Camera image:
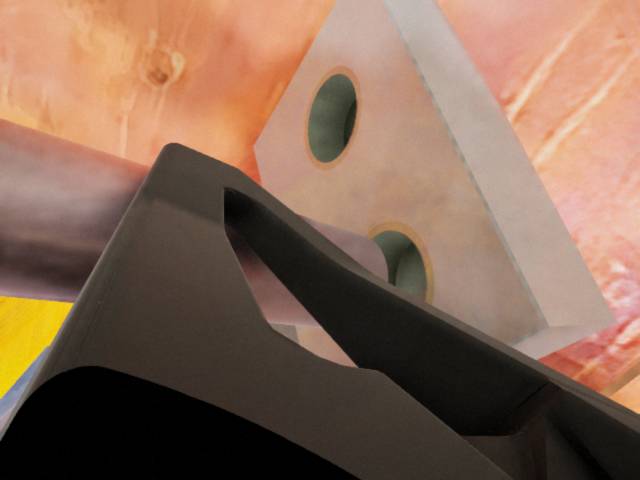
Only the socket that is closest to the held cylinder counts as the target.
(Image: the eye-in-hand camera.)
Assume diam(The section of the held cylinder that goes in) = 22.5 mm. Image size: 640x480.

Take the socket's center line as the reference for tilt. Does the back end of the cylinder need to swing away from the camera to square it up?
Yes

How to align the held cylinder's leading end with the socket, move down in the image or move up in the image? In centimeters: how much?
0.05 cm down

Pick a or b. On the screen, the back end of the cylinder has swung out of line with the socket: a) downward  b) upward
b

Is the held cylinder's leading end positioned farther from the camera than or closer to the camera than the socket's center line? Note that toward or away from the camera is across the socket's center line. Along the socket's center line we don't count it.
Farther

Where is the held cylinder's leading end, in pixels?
(348,281)

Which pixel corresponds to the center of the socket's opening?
(388,284)

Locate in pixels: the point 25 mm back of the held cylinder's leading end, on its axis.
(267,264)

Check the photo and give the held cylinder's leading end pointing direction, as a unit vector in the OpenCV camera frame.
[0.68, 0.19, 0.70]

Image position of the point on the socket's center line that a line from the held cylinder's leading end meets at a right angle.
(355,283)

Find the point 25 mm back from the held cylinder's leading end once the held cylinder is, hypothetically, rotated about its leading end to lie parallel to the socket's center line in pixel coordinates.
(249,279)

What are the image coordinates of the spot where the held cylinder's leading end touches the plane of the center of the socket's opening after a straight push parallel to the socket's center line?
(380,282)
